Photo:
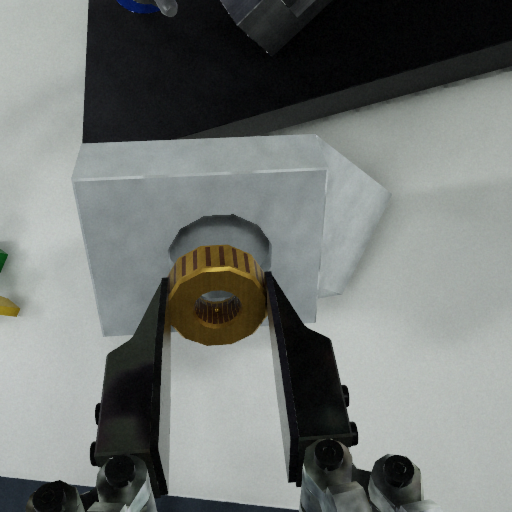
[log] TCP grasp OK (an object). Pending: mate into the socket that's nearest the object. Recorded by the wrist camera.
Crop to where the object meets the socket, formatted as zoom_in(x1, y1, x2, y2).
zoom_in(90, 130, 310, 350)
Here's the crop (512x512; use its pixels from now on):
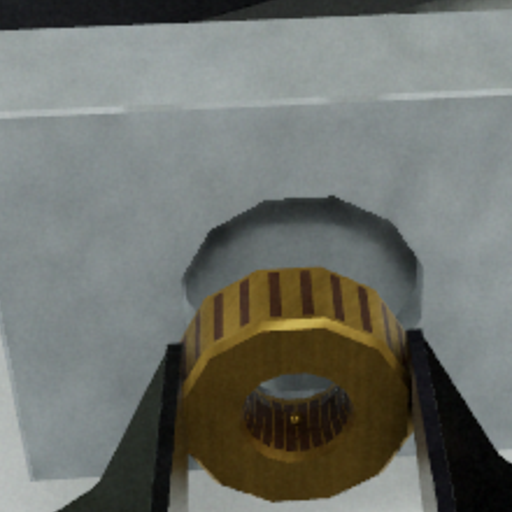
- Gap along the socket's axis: 19 mm
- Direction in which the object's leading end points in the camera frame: [-0.09, -0.57, 0.81]
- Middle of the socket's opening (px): [303, 298]
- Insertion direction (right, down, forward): [-0.10, -0.59, 0.80]
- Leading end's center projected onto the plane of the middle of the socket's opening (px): [286, 269]
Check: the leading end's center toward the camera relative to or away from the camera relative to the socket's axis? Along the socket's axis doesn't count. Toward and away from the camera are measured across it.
Toward
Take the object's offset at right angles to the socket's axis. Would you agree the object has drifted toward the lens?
Yes
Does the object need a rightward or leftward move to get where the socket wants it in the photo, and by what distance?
Rightward, 2 mm
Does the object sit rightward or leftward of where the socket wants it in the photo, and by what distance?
Leftward, 2 mm
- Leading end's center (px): [293, 356]
